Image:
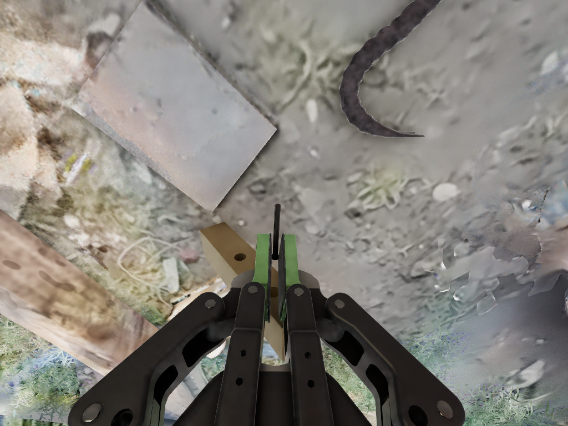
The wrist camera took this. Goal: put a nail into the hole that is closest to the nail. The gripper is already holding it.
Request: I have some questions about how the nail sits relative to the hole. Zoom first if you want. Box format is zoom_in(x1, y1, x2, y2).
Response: zoom_in(210, 210, 330, 330)
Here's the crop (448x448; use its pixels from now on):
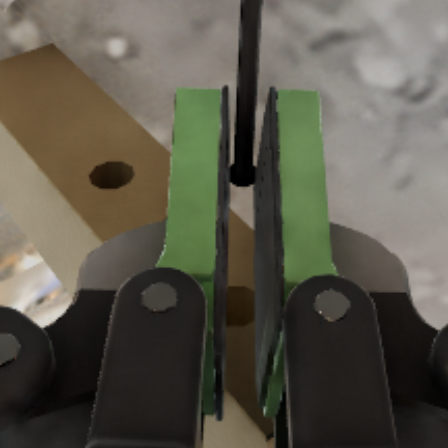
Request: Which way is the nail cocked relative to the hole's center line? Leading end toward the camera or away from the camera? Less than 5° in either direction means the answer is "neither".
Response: away
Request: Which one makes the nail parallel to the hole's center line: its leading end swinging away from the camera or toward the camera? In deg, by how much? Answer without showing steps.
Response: 8° toward
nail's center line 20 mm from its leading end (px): (246, 90)
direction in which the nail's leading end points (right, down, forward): [-0.06, 0.81, 0.58]
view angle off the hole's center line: 44°
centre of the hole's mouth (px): (235, 305)
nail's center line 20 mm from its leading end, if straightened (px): (238, 80)
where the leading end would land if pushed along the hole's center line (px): (247, 304)
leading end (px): (242, 176)
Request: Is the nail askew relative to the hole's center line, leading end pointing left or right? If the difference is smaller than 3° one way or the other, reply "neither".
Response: left
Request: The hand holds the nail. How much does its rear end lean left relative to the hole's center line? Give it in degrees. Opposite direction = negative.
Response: -4
